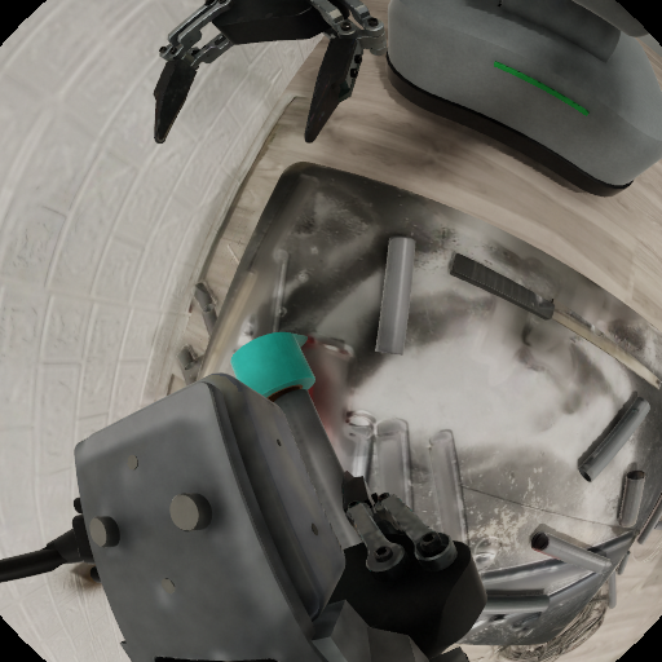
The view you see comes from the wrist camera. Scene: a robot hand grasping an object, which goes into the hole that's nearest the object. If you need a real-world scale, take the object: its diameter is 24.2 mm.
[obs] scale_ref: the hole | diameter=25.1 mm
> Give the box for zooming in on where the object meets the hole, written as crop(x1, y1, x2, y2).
crop(190, 340, 380, 530)
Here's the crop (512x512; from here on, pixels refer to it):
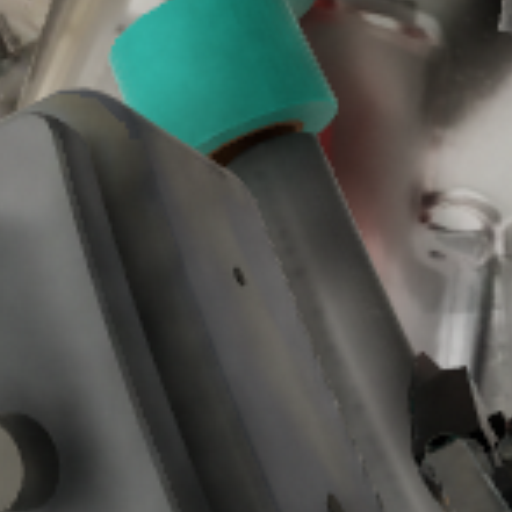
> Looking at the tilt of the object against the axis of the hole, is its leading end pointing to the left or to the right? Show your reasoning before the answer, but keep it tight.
Leading end at (272, 156)
50 mm back along its center line: (352, 346)
If it were straight, that would be at (363, 342)
The difference has a component of 11.2 px to the left
At about 4.34 px/mm, that's 11.2 / 4.34 = 2.6 mm
Its rear end leans asin(2.6 / 50) = 3° that way, so its leading end points to the right
Answer: right
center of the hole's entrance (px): (249, 148)
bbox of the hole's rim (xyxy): [202, 124, 295, 171]
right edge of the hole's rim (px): (296, 127)
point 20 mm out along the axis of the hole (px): (283, 222)
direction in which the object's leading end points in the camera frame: [-0.40, -0.79, 0.47]
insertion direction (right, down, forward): [-0.45, -0.82, 0.36]
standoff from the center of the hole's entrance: 4.1 mm
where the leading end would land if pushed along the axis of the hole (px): (265, 141)
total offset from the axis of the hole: 4.3 mm
